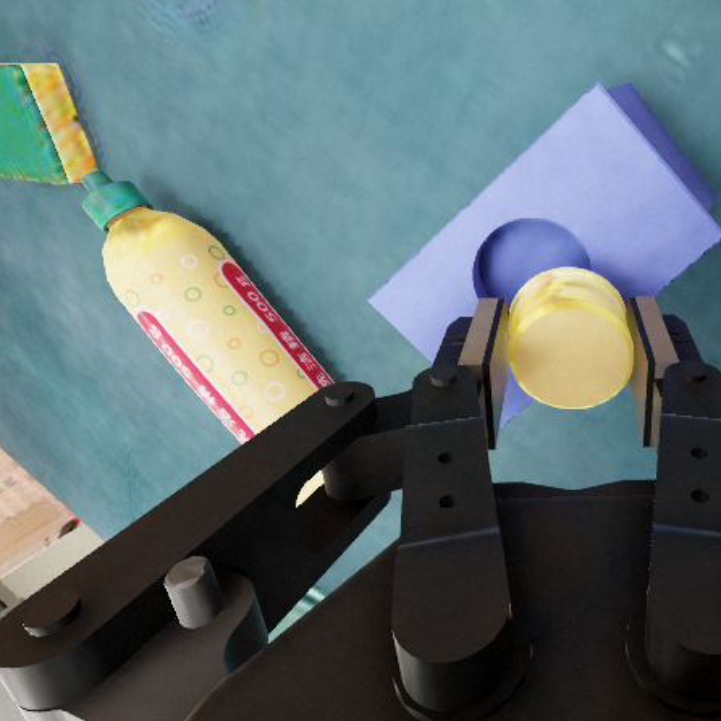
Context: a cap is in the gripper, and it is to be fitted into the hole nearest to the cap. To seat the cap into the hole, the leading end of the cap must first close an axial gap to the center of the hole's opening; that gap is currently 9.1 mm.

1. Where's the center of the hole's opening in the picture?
(532, 276)
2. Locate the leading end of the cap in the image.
(568, 321)
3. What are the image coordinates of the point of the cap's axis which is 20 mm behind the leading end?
(569, 354)
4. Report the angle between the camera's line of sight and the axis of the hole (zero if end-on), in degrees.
12°
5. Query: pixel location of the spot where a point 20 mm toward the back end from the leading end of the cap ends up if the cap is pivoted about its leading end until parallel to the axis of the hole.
(569, 343)
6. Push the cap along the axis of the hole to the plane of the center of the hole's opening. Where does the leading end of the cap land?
(567, 312)
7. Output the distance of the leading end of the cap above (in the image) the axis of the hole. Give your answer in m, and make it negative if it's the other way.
-0.0110
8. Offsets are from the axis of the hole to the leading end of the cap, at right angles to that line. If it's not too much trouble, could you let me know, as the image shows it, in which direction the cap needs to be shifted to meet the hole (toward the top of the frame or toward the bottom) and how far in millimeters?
Toward the top of the frame, 11.0 mm
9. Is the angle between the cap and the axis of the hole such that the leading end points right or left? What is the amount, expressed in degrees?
Left, 1°
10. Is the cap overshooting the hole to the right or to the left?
right
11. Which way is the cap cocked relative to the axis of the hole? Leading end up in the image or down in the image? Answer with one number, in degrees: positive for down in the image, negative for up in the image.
-9
